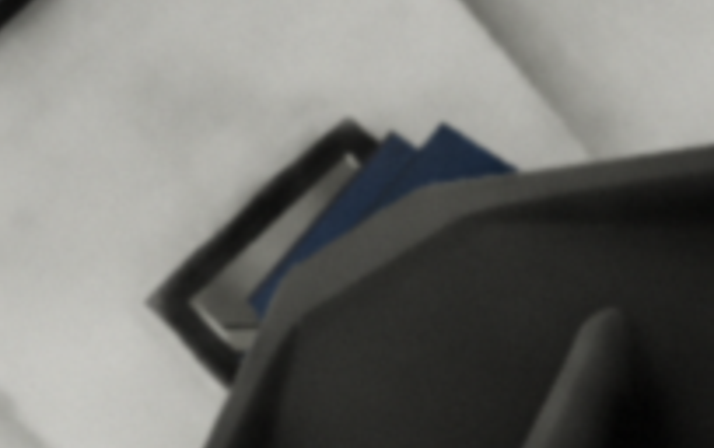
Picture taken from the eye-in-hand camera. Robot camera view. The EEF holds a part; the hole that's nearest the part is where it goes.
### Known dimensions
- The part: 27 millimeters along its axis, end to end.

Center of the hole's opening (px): (307, 267)
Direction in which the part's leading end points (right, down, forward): [-0.27, -0.23, 0.93]
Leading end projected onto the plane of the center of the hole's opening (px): (322, 216)

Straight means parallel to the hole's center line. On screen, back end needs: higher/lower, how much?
Higher, 6°

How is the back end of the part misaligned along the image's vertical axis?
Tilted down

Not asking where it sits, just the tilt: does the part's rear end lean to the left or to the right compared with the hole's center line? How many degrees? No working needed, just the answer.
4° right
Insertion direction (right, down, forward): [-0.21, -0.14, 0.97]
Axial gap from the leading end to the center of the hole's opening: 13.3 mm
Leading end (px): (356, 246)

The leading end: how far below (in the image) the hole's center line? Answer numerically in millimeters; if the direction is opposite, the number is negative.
-4.3
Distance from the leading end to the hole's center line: 4.5 mm
